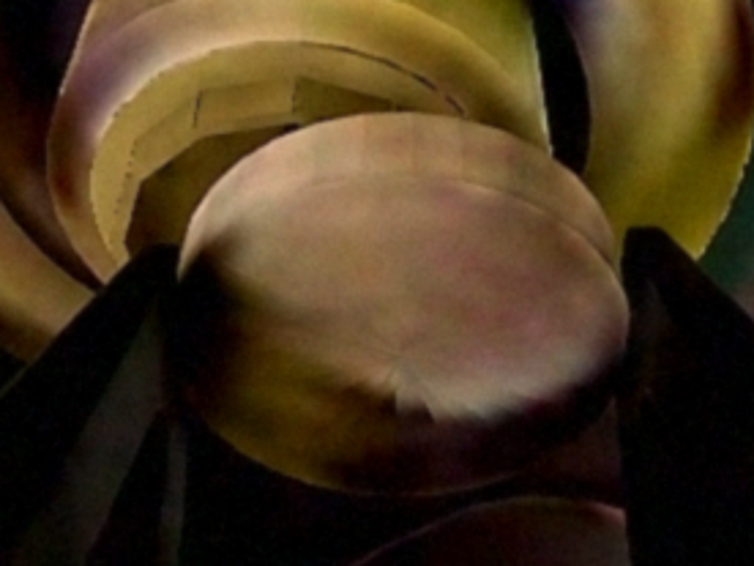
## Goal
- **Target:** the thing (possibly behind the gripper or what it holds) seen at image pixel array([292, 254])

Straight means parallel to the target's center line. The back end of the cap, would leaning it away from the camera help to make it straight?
Yes

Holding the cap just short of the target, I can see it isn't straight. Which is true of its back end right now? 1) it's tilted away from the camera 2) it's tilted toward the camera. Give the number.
2

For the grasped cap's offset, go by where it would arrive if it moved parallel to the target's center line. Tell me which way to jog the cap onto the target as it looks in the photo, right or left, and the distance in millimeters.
Left, 10 millimeters
